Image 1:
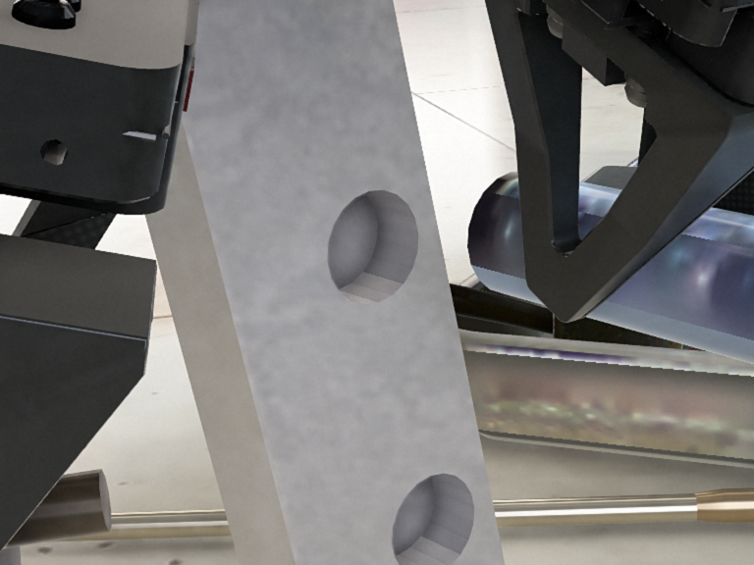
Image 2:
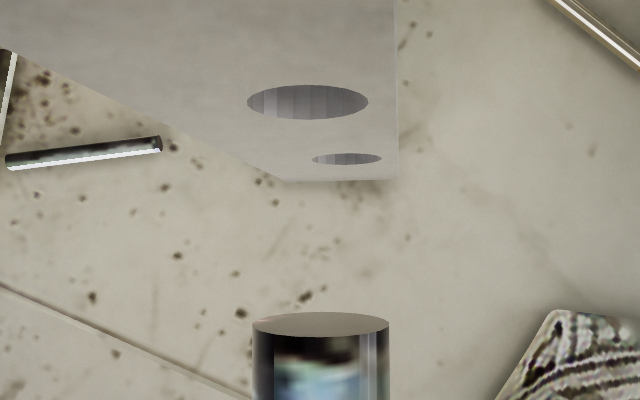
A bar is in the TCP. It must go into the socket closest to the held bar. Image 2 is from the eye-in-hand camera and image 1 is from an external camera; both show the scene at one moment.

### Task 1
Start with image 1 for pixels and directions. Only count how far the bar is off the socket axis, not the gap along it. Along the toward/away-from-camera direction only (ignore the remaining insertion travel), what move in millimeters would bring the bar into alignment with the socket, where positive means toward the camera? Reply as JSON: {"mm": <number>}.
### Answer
{"mm": -2.2}

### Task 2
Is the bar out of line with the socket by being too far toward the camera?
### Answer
Yes

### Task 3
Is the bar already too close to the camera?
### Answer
Yes

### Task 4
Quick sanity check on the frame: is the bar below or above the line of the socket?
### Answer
Above

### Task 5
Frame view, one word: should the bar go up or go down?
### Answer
down
